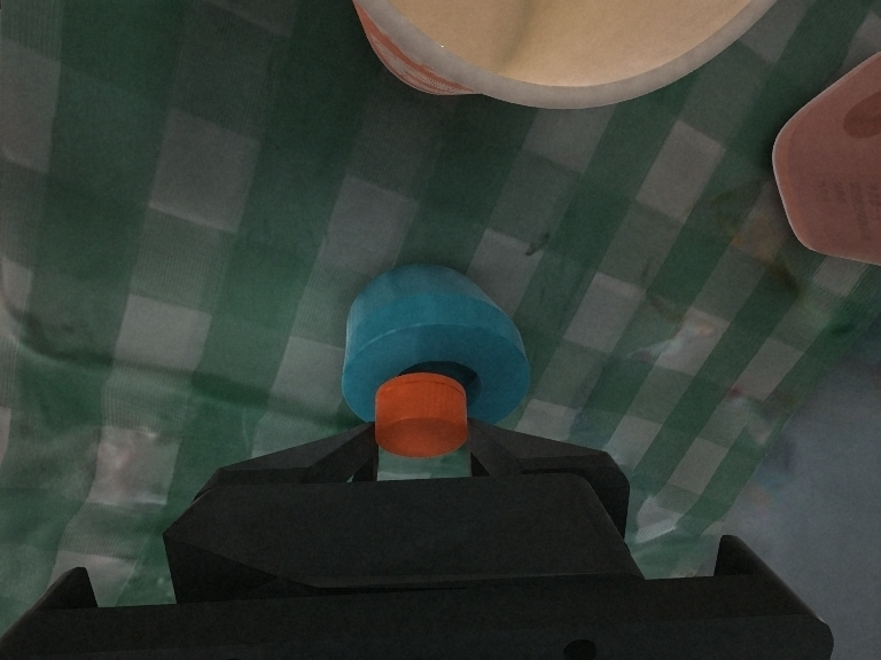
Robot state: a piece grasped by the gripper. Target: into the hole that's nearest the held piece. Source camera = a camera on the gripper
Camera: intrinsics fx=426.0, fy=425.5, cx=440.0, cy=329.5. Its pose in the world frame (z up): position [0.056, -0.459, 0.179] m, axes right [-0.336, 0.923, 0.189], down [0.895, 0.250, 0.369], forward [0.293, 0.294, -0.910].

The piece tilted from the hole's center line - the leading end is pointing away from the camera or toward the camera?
Toward
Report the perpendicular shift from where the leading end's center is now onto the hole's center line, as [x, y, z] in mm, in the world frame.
[-1.8, 5.8, 0.7]
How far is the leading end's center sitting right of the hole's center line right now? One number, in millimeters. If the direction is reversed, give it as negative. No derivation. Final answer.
-6.0
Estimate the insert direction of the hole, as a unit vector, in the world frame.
[-0.40, -0.02, -0.91]
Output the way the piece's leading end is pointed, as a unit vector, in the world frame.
[-0.48, -0.05, -0.88]
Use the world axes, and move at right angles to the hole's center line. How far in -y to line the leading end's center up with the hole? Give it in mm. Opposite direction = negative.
-5.8
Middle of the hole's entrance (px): [436, 390]
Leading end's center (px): [420, 398]
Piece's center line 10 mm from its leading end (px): [421, 422]
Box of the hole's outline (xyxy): [391, 360, 481, 416]
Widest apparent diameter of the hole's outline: 90 px
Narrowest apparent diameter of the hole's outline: 55 px
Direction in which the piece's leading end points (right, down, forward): [-0.05, -0.76, 0.64]
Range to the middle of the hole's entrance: 16.2 cm
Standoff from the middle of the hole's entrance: 3.7 mm
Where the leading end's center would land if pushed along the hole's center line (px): [420, 390]
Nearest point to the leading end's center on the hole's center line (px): [437, 398]
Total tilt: 5°
